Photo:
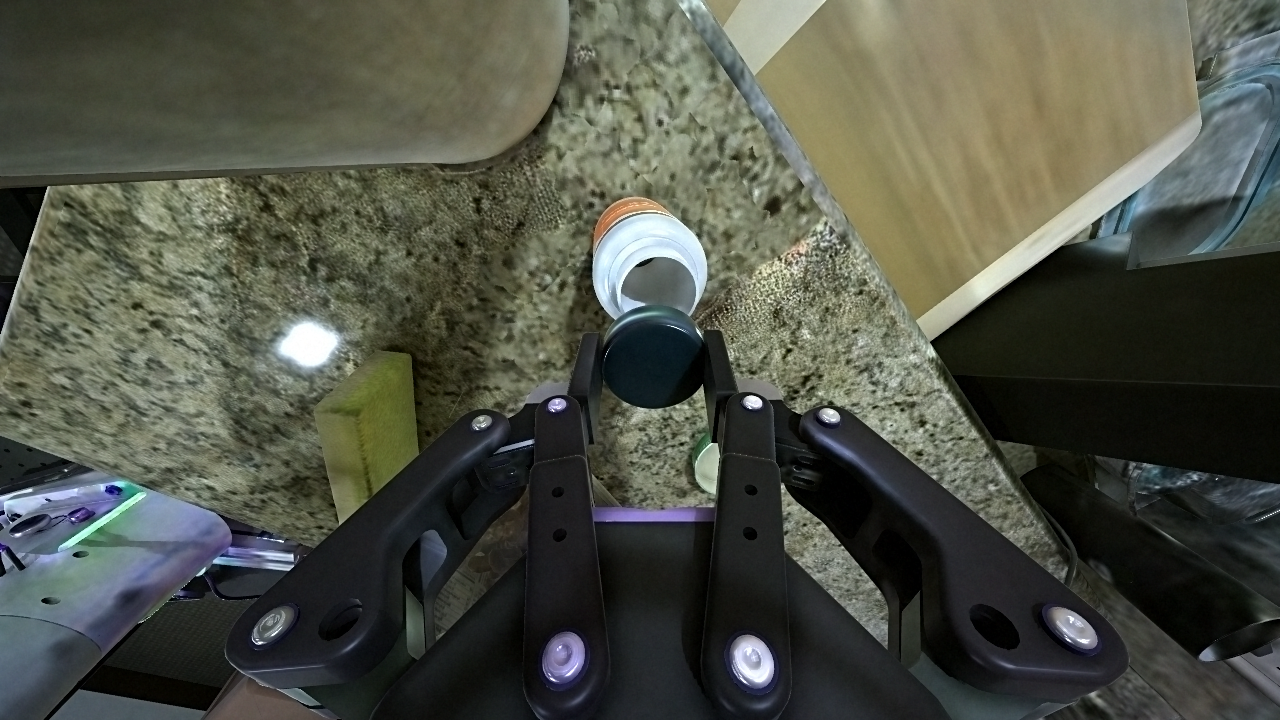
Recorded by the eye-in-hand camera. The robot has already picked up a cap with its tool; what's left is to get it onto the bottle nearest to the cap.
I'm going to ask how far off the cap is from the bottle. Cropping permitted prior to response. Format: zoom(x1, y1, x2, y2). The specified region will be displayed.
zoom(500, 210, 760, 470)
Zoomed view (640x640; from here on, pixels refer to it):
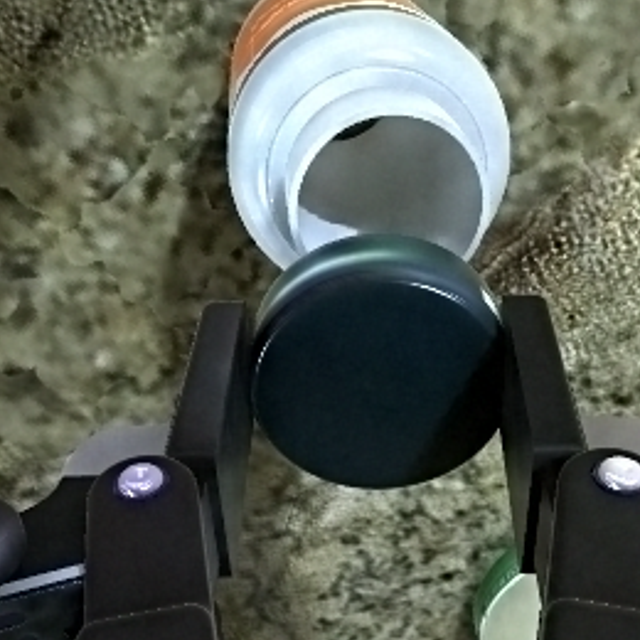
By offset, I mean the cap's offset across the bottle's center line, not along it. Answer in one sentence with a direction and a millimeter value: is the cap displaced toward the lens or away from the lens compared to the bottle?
It is displaced 19 mm away from the lens.
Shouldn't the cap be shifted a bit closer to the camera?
Yes
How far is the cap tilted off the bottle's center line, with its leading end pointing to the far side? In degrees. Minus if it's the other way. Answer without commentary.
-3
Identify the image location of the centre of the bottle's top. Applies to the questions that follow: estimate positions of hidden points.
(390, 209)
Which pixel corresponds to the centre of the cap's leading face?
(377, 345)
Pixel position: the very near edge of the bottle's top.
(358, 112)
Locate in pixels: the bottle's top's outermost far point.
(418, 297)
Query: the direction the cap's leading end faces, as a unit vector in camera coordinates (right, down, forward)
[-0.01, -0.56, 0.83]
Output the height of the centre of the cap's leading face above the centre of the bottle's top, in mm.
5 mm
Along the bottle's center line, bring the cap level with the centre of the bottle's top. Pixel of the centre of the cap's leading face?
(373, 330)
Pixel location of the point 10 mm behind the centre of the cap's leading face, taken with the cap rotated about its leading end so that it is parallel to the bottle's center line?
(386, 375)
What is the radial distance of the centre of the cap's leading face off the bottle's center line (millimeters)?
21 mm
